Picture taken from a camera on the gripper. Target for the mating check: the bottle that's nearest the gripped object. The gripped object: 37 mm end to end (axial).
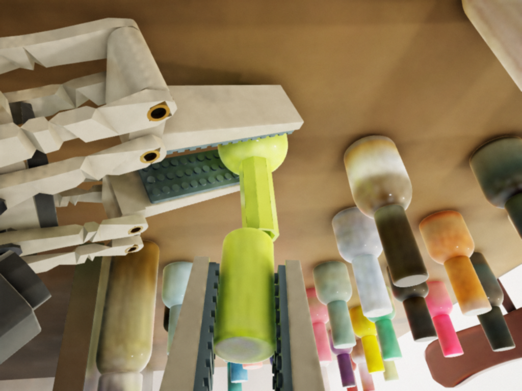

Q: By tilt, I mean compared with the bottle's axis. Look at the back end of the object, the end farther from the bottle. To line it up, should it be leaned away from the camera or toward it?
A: Away
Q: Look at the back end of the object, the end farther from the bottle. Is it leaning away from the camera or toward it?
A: Toward it
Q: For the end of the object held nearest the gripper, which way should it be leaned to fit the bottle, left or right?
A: right
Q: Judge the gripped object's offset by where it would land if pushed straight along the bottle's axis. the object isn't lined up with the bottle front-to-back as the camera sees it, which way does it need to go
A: back, away from the camera
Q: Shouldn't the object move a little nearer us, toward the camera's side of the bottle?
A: No
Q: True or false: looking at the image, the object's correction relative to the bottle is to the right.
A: True
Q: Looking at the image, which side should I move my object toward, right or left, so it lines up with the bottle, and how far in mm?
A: Right, 5 mm
